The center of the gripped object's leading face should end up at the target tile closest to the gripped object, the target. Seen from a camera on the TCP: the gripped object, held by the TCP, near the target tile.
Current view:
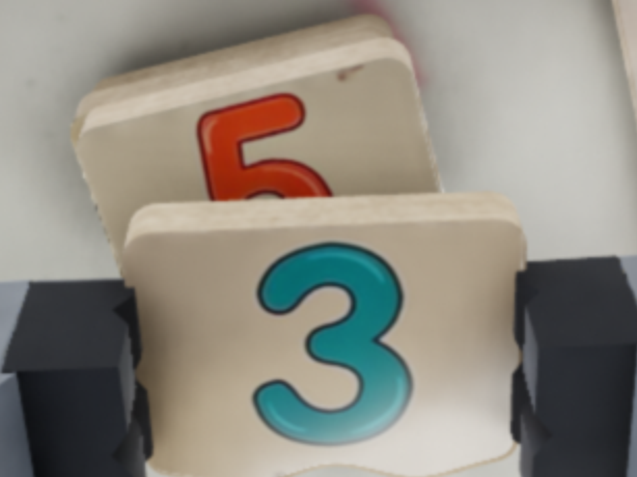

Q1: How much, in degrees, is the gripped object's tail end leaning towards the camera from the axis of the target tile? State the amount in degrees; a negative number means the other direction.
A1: +1
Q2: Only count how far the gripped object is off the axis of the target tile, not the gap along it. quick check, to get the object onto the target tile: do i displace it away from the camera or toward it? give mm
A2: toward the camera, 2.5 mm
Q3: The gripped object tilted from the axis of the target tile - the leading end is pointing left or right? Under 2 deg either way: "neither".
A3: neither
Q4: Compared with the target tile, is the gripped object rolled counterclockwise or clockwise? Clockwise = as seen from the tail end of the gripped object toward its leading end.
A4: clockwise
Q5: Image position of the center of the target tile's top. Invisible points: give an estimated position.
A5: (273, 212)
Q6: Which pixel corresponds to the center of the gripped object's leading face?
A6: (328, 328)
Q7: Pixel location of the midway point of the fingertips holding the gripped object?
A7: (327, 324)
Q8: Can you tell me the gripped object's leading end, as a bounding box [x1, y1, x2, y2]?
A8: [125, 189, 518, 456]
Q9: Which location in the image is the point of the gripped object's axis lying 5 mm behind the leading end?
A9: (329, 357)
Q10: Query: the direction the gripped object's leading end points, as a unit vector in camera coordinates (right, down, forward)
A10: [-0.05, -0.47, 0.88]
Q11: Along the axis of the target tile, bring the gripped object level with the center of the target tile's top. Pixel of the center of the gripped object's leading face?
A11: (326, 234)
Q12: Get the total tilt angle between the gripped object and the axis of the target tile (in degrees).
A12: 1
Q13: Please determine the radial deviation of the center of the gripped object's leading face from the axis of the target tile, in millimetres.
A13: 6.2
